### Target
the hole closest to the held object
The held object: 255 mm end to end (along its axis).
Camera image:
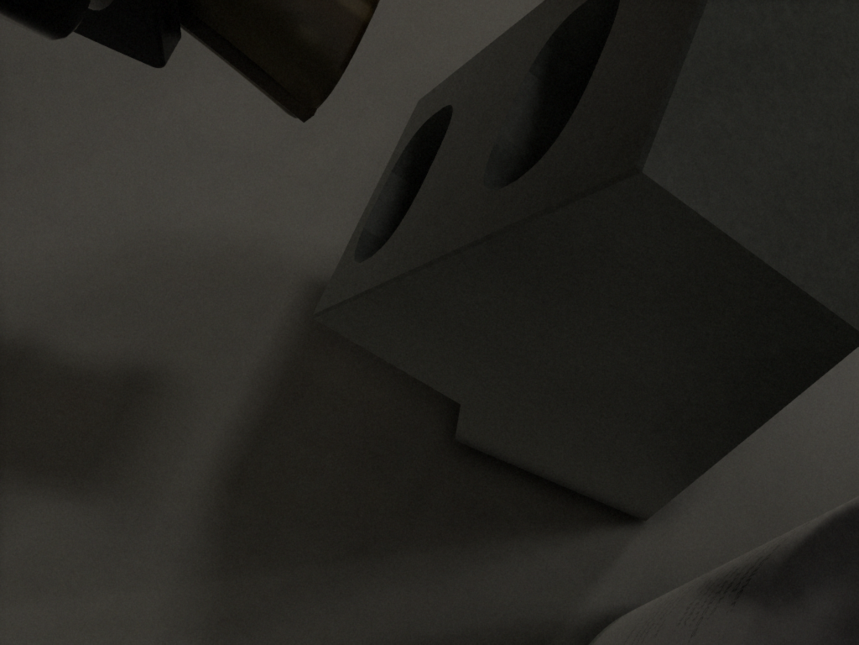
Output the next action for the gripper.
Tilt the held object's back end 4° farther from the camera, pivoting on its leading end. Shift the held object 15 mm down in the image and 10 mm farther from the camera. Then slide it straight in.
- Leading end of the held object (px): (345, 50)
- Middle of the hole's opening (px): (402, 183)
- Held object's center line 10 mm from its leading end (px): (300, 18)
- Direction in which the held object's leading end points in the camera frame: [0.79, 0.48, 0.39]
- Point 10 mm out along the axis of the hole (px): (362, 157)
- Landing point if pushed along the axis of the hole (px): (454, 126)
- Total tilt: 4°
